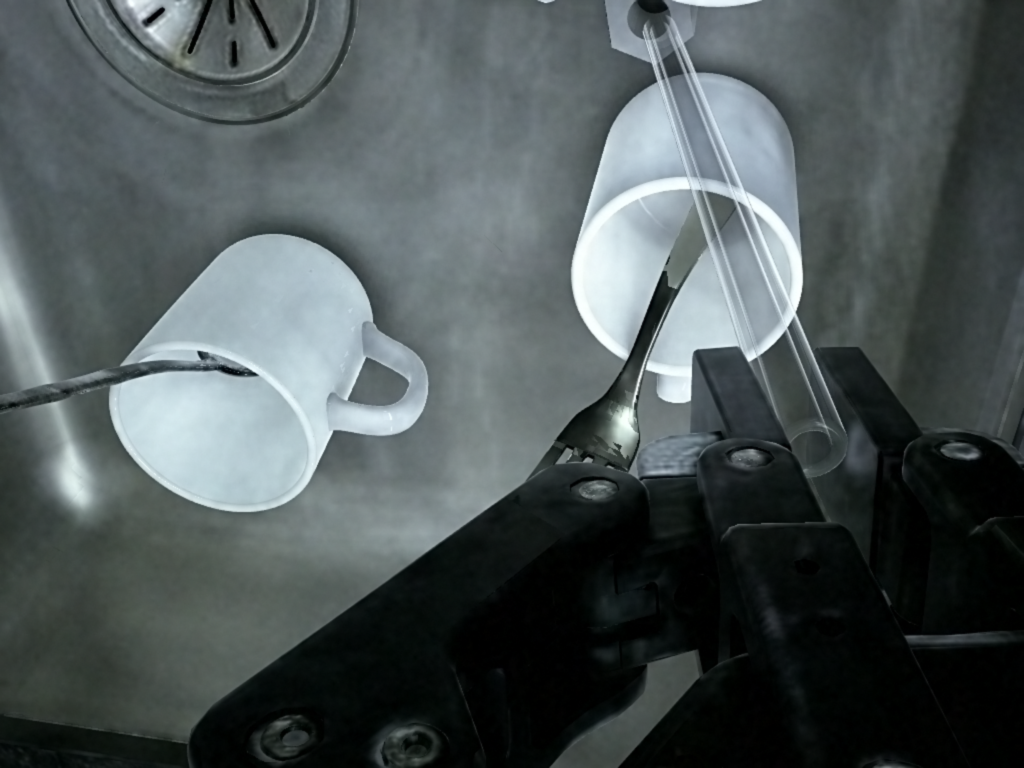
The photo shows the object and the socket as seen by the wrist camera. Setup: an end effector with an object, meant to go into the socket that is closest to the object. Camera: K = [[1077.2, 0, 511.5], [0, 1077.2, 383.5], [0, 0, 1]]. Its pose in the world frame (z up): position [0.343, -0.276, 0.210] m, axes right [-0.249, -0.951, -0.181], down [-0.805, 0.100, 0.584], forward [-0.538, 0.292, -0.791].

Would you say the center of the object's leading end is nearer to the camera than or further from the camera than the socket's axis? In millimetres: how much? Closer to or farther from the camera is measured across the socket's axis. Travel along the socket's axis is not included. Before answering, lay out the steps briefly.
Leading end at [659, 31], socket at [648, 18]
Gap along the axis ≈ 1.0 mm
Pushed straight in, it lands at [660, 30]
Its miss has a component of 9.4 px further from the camera
Scale that way ≈ 3.39 px/mm
Offset = 9.4 / 3.39 = 2.8 mm
Answer: 2.8 mm further

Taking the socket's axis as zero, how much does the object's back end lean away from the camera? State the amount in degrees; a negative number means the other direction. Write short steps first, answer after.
Leading end at [659, 31]
50 mm back along its center line: [679, 84]
If it were straight, that would be at [645, 93]
The difference has a component of 15.2 px nearer to the camera
At about 3.75 px/mm, that's 15.2 / 3.75 = 4.1 mm
Its back end leans asin(4.1 / 50) = 5° that way, so its leading end points further from the camera
Answer: -5

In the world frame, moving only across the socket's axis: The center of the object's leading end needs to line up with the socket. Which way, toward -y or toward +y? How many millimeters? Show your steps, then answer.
Move to the right ≈ -4.1 mm, along [-0.40, -0.92, 0.00]
Move further from the camera ≈ -2.8 mm, along [-0.92, 0.40, 0.00]
y: -4.1 × -0.92 + -2.8 × 0.4 = 2.7 mm
Answer: 2.7 mm +y

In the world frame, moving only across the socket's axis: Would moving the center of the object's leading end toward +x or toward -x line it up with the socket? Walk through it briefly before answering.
Move to the right ≈ -4.1 mm, along [-0.40, -0.92, 0.00]
Move further from the camera ≈ -2.8 mm, along [-0.92, 0.40, 0.00]
x: -4.1 × -0.4 + -2.8 × -0.92 = 4.2 mm
Answer: +x

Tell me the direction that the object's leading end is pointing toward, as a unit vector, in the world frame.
[-0.01, 0.17, -0.98]

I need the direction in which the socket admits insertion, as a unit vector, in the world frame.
[0.00, 0.00, -1.00]

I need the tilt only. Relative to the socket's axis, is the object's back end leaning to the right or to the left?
right

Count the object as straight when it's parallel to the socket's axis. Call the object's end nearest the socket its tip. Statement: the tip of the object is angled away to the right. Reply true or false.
false
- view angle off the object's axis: 16°
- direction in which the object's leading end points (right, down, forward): [0.02, -0.55, 0.84]
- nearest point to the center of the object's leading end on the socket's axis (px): [648, 19]
